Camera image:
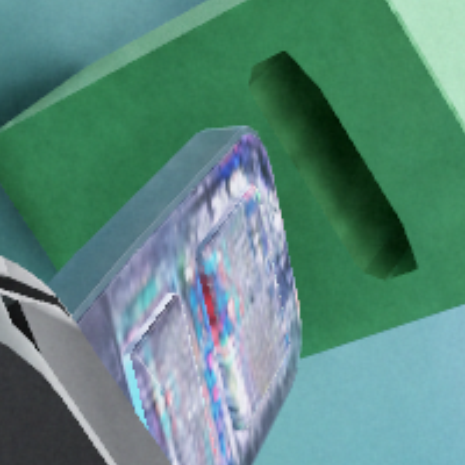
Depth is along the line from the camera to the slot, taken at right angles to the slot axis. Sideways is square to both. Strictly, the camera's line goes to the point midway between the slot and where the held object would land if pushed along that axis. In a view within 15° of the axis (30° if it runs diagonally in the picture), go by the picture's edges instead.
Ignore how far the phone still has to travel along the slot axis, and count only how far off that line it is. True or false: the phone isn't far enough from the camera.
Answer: False
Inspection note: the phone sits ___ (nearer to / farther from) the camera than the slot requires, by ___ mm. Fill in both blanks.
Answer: Farther from, 2.2 mm
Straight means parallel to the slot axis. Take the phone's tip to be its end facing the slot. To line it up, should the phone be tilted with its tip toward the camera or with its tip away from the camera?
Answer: Tilt it 11° with its tip toward the camera.
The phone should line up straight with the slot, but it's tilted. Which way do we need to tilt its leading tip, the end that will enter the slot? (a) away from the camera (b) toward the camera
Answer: b
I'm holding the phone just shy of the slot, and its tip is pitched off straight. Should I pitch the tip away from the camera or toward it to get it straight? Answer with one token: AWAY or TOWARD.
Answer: TOWARD
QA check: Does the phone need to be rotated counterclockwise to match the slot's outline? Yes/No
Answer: Yes
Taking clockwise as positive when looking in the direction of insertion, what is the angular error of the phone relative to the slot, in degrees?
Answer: 21°
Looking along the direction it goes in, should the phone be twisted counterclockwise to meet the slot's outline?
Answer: Yes.
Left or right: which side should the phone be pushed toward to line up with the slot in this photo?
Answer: right
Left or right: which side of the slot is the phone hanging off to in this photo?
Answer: left
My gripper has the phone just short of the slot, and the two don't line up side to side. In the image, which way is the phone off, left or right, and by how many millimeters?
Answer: Left, 1.6 mm
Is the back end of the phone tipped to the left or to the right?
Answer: right
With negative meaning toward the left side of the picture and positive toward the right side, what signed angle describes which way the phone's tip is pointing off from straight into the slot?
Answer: -4°
